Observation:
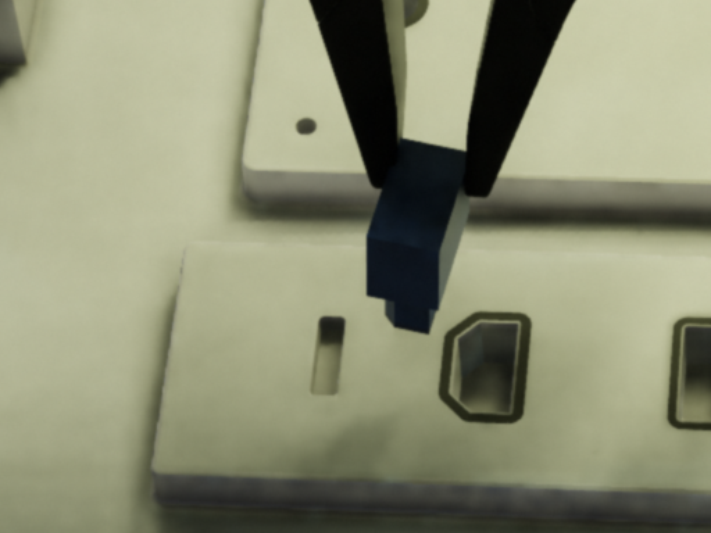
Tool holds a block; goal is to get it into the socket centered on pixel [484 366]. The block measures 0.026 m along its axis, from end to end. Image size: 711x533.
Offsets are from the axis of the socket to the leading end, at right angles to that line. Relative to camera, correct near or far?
Near

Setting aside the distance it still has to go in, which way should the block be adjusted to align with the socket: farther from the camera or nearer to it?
Nearer

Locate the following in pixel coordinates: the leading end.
(417, 290)

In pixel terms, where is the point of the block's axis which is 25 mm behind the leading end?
(418, 198)

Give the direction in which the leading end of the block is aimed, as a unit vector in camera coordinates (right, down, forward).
[-0.01, 0.59, 0.81]

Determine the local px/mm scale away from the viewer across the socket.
4.8

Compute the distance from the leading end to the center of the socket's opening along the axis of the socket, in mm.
20.7 mm

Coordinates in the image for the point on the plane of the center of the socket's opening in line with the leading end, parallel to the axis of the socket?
(425, 363)
